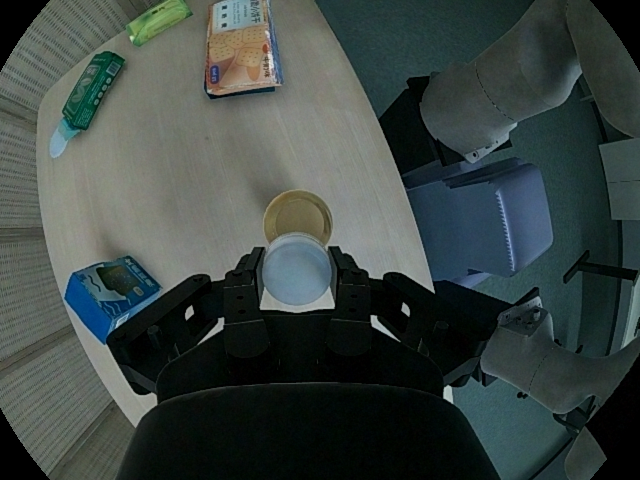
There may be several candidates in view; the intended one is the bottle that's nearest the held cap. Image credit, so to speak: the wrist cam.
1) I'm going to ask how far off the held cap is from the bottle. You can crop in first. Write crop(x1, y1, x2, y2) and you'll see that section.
crop(210, 160, 410, 360)
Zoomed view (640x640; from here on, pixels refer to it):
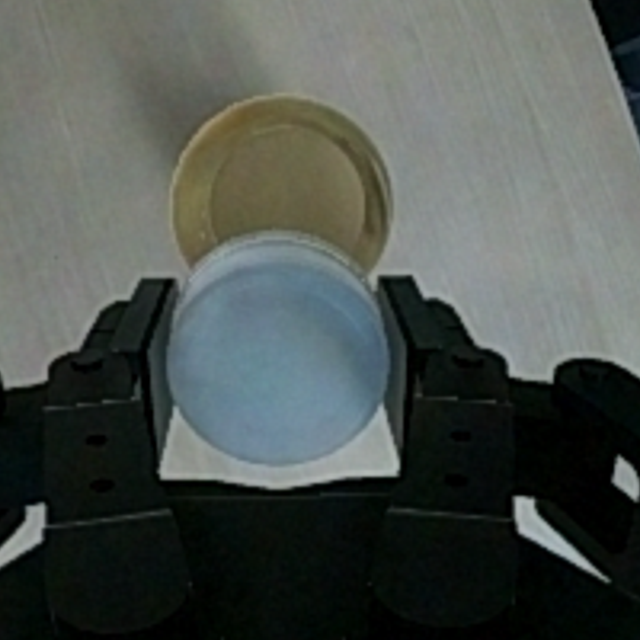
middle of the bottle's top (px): (287, 206)
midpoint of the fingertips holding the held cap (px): (277, 332)
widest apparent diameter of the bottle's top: 157 px
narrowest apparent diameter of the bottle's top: 155 px
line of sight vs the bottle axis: 2°
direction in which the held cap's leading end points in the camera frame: [-0.10, -0.30, 0.95]
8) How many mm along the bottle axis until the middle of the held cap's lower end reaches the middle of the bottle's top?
Unclear when looking along the axis: probably 19 to 37 mm. A side view would help.
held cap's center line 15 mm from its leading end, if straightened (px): (278, 342)
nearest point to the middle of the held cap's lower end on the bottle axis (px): (291, 206)
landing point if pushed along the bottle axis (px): (274, 314)
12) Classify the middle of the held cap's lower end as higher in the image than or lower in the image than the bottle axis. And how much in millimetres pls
24.2 mm lower
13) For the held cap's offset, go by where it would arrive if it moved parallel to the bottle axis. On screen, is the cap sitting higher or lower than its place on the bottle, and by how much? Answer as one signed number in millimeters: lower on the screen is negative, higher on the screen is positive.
-24.2 mm
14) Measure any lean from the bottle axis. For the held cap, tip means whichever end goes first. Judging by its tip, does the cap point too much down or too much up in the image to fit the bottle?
up
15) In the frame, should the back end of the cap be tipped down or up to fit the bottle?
up
